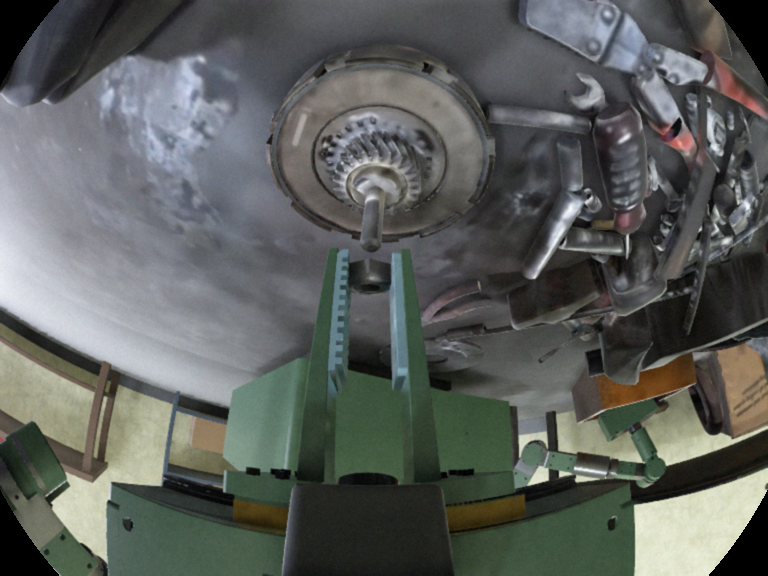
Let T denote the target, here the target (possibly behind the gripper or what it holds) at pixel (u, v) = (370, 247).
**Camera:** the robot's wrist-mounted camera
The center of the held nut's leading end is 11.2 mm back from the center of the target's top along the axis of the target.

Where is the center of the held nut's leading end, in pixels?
(369, 268)
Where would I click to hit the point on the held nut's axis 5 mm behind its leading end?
(369, 280)
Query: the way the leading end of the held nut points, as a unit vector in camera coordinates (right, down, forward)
[-0.01, -0.94, 0.33]
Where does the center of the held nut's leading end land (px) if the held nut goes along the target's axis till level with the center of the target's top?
(371, 246)
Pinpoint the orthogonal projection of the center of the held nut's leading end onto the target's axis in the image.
(367, 269)
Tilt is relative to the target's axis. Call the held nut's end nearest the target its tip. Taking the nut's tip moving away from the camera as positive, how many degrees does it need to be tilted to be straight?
11°
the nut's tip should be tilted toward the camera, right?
no
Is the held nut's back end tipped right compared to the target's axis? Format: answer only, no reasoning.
Yes
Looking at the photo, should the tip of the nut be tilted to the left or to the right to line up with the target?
To the right.
